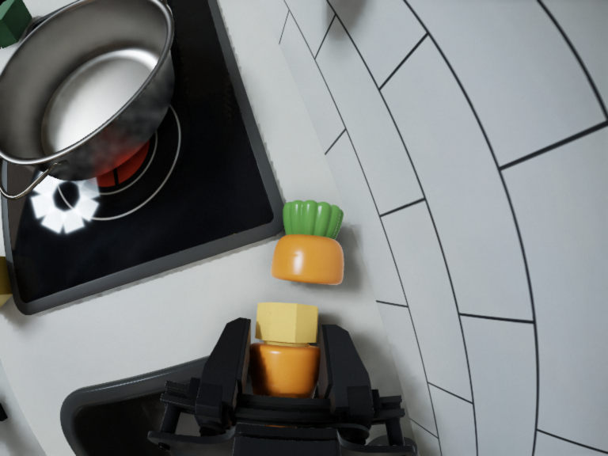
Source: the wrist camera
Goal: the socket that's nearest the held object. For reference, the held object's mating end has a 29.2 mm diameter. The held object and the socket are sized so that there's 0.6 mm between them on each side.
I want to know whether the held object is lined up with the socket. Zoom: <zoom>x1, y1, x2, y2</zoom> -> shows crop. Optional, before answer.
<zoom>230, 230, 430, 430</zoom>
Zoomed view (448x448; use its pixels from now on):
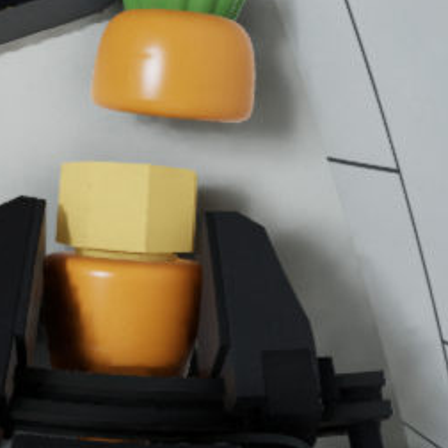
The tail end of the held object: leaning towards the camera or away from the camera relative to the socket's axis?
towards
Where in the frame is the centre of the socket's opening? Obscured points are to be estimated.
(170, 114)
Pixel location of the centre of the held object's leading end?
(131, 169)
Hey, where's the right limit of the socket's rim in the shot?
(237, 121)
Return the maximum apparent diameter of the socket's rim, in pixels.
137 px
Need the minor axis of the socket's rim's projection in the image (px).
4 px
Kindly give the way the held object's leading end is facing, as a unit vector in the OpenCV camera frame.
[0.05, -0.93, 0.36]
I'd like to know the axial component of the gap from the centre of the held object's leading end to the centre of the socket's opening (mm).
13.2 mm
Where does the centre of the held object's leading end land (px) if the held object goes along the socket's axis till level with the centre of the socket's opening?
(137, 111)
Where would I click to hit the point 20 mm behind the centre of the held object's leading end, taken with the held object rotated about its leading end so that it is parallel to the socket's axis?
(122, 254)
